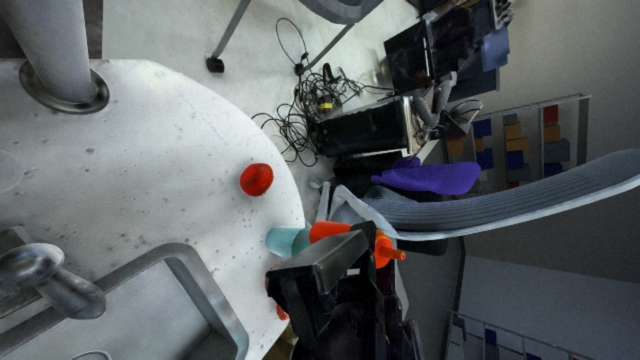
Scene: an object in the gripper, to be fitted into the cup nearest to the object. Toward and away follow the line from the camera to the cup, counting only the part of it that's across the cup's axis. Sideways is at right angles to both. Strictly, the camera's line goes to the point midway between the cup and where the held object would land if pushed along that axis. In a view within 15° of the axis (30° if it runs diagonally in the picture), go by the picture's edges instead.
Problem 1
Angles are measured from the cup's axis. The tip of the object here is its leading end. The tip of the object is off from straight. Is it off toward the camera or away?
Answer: away
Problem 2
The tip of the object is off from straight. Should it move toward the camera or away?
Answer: toward
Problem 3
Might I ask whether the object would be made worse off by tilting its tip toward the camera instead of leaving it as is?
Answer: No
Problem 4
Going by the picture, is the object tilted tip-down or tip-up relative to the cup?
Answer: tip-up
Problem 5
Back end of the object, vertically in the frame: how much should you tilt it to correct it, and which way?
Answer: 8°, up
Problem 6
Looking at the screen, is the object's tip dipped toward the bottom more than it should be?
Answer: No
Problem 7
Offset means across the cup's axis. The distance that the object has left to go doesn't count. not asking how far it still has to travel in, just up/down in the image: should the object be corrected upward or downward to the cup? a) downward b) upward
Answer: a
